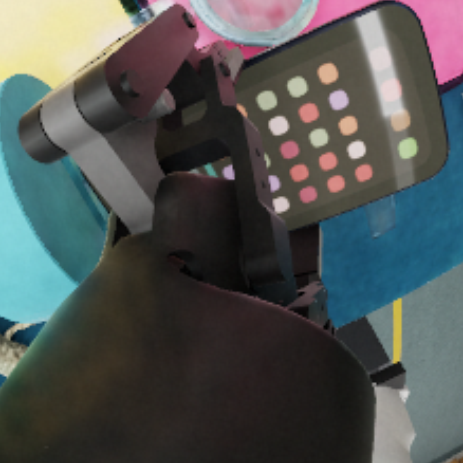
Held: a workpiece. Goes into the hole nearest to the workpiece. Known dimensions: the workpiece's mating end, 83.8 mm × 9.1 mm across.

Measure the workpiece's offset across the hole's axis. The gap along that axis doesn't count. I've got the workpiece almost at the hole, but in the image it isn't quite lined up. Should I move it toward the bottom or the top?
top
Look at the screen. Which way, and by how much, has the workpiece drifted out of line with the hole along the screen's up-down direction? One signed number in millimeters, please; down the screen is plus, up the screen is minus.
+26.0 mm
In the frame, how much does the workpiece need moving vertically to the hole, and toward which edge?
26.0 mm, toward the top edge
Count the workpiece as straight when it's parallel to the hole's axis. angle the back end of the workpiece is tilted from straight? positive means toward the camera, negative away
+14.6°
